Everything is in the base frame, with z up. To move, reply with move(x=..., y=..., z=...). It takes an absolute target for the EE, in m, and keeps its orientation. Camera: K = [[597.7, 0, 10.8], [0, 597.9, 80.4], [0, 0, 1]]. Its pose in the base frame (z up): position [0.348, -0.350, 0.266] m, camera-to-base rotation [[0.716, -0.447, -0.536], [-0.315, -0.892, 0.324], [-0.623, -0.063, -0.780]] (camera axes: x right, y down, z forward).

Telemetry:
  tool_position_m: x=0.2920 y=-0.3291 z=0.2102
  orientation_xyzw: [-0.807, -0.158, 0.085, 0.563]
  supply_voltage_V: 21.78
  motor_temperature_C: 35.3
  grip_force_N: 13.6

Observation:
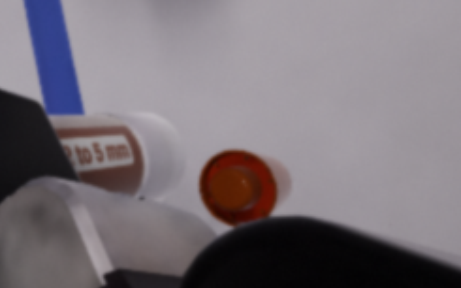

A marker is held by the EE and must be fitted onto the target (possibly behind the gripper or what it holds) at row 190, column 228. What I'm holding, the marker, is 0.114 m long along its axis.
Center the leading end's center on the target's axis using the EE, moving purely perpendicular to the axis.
move(x=0.2935, y=-0.3395, z=0.2102)

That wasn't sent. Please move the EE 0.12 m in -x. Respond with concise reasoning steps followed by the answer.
Now at x=0.2920 y=-0.3291 z=0.2102
Move by x=-0.1200 y=0.0000 z=0.0000
x: 0.2920 - 0.1200 = 0.1720
y: -0.3291 + 0.0000 = -0.3291
z: 0.2102 + 0.0000 = 0.2102
Answer: move(x=0.1720, y=-0.3291, z=0.2102)
